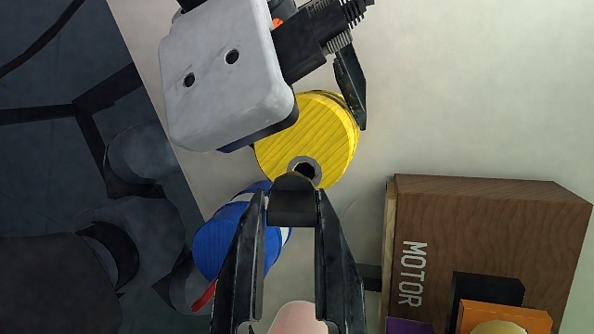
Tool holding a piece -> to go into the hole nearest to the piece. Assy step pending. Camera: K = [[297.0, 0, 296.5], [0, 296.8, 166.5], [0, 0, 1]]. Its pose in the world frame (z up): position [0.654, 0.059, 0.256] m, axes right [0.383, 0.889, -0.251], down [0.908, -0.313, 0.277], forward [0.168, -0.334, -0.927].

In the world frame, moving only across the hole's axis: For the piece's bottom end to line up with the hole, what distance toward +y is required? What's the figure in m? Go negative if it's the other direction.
-0.001
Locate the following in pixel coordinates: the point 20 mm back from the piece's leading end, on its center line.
(292, 195)
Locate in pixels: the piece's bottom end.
(293, 179)
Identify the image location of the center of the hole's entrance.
(304, 173)
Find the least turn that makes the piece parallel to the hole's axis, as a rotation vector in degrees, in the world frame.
[12, -8, 0]
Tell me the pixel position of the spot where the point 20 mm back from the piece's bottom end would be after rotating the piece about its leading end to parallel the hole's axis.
(282, 192)
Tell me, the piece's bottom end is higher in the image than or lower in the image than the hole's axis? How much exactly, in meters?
0.004 m higher
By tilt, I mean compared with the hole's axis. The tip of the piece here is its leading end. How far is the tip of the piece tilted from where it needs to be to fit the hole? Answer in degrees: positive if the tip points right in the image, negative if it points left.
-14.2°
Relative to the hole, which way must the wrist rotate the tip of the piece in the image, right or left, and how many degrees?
Right, 14.2 degrees
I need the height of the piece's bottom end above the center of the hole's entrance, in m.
0.024
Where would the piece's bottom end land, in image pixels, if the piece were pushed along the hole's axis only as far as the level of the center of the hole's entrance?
(303, 166)
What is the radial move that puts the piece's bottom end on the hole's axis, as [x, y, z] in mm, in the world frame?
[3.9, -1.4, 0.0]
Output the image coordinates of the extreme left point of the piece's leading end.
(283, 179)
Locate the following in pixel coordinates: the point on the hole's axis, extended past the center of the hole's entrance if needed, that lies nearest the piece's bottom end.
(293, 186)
